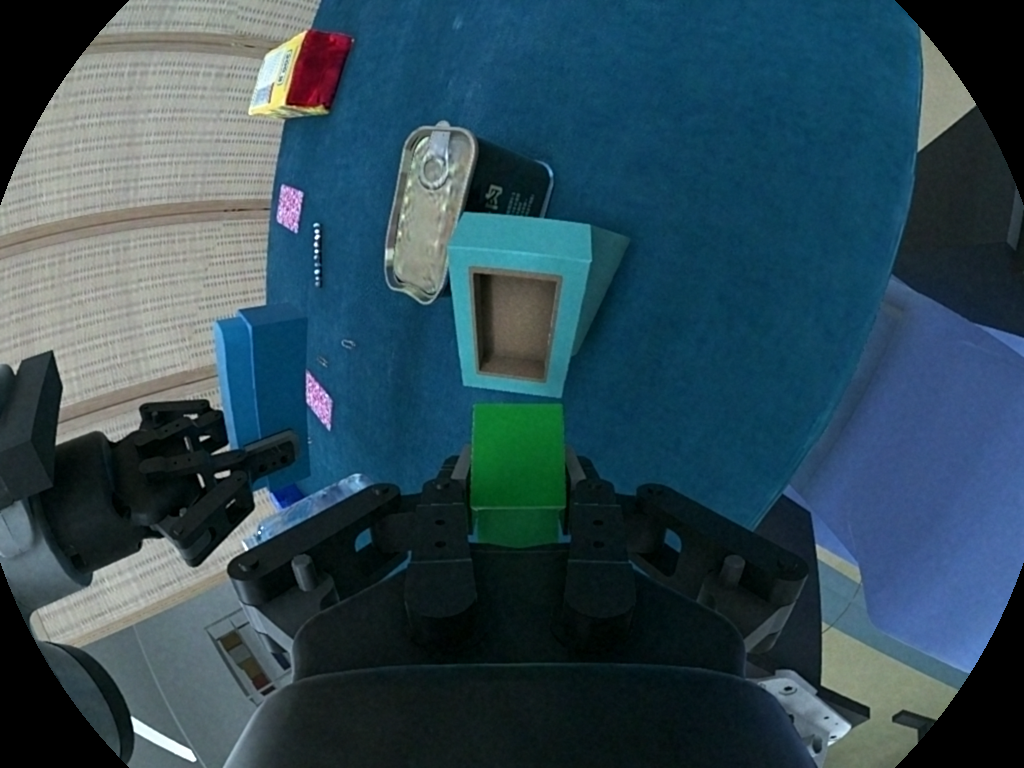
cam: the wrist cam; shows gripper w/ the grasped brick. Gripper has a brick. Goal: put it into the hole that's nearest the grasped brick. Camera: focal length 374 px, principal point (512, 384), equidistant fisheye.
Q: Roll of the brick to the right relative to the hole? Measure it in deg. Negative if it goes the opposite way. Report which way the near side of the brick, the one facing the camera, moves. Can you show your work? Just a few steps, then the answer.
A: Across its leading end, its midline runs from (481, 427) to (554, 427)
Matched to the hole, that would run from (481, 427) to (554, 428)
So it's rolled about 1° to the left
Answer: -1
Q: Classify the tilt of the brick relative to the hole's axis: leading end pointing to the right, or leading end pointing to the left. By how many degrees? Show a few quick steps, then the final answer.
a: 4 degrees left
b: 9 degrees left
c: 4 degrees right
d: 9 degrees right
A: Leading end at (517, 427)
30 mm back along its center line: (517, 499)
If it were straight, that would be at (507, 494)
The difference has a component of 11.5 px to the right
At about 2.55 px/mm, that's 11.5 / 2.55 = 4.5 mm
Its back end leans asin(4.5 / 30) = 9° that way, so its leading end points to the left
Answer: b
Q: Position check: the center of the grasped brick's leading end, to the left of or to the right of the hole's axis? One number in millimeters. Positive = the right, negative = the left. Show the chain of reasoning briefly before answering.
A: Leading end at (517, 427), hole at (512, 332)
Gap along the axis ≈ 42.7 mm
Pushed straight in, it lands at (529, 351)
Its miss has a component of 19.5 px to the right
Scale that way ≈ 2.11 px/mm
Offset = 19.5 / 2.11 = 9.2 mm
Answer: +9.2
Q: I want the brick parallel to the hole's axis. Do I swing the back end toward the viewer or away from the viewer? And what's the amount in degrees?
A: 13 degrees toward
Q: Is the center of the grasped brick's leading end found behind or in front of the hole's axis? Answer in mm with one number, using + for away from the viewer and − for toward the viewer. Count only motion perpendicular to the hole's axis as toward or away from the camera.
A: +11.4
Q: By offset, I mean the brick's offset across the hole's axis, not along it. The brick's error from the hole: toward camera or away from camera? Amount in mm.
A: Away from camera, 11.4 mm.
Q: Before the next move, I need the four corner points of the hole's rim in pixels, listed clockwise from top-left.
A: (472, 272), (558, 281), (543, 379), (479, 371)
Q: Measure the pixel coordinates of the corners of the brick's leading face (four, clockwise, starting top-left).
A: (473, 403), (562, 403), (548, 444), (486, 444)
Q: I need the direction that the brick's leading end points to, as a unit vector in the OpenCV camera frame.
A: [0.01, -0.92, 0.38]
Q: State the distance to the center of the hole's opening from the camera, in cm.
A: 17.4 cm
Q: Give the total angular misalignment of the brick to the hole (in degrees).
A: 15
